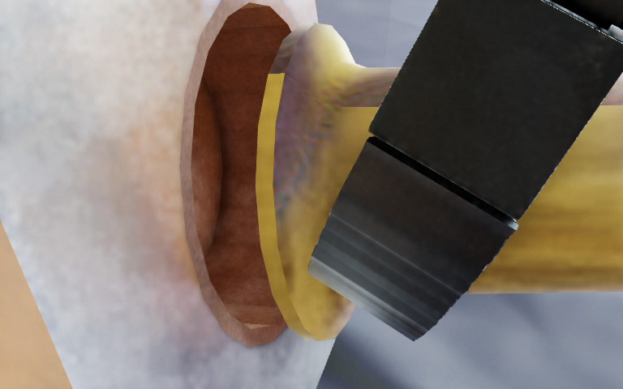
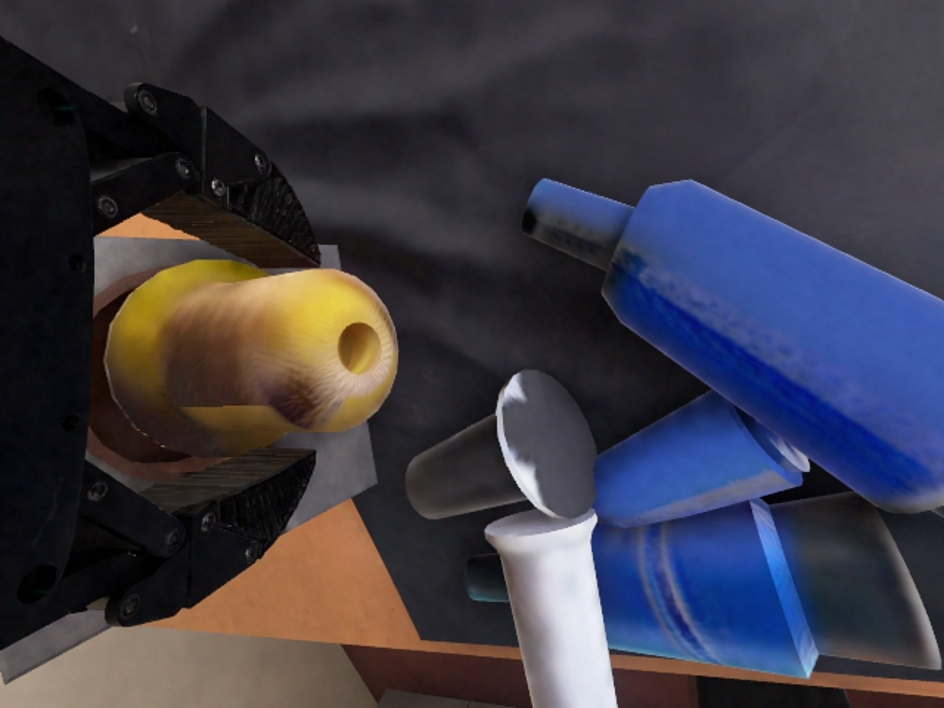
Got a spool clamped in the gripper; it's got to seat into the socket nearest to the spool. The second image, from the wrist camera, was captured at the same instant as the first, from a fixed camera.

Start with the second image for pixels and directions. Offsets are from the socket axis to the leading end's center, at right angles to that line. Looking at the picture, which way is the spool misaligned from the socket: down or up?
Up
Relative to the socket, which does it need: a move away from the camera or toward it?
toward
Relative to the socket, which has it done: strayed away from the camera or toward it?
away
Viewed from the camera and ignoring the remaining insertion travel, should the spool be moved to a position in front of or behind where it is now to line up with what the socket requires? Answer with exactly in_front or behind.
in_front
